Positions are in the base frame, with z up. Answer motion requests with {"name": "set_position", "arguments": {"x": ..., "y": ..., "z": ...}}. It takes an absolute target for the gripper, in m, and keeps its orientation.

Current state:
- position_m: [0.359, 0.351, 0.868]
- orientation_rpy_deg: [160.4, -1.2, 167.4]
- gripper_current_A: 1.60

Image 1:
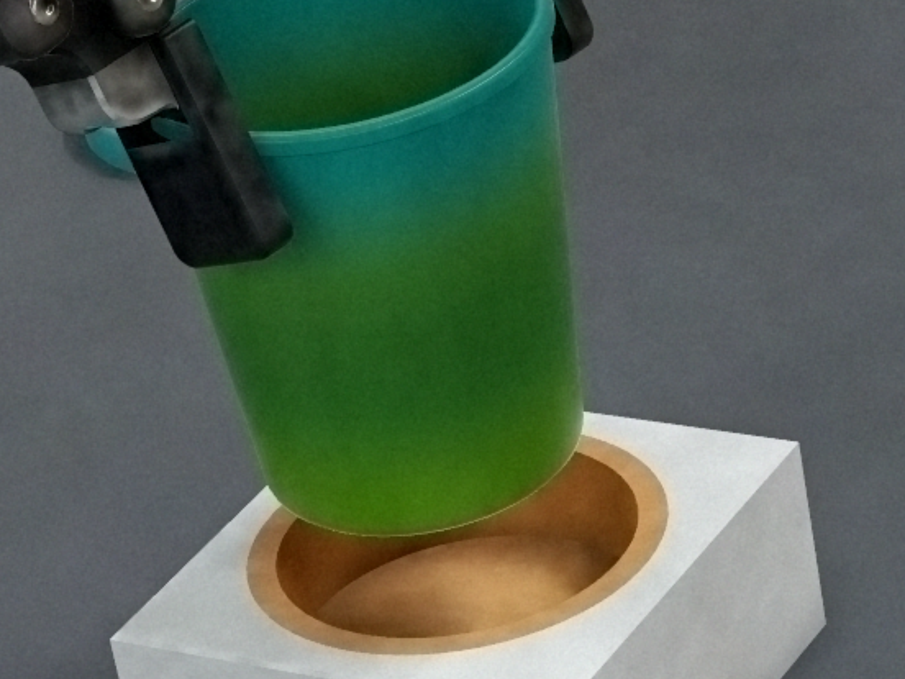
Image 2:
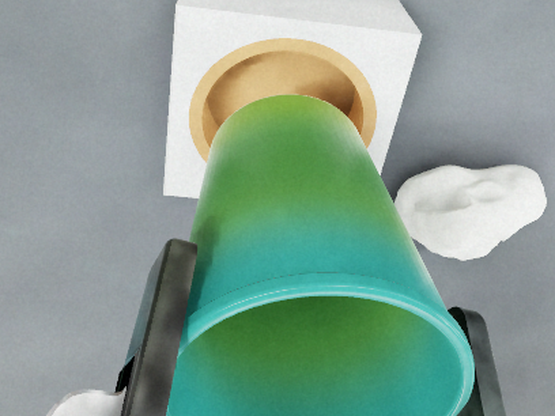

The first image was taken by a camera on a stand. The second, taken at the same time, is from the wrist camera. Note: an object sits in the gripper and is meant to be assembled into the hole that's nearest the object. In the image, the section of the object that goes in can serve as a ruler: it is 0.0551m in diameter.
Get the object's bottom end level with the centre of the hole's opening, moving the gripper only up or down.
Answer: {"name": "set_position", "arguments": {"x": 0.359, "y": 0.351, "z": 0.852}}
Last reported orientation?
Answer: [160.4, -1.2, 167.4]
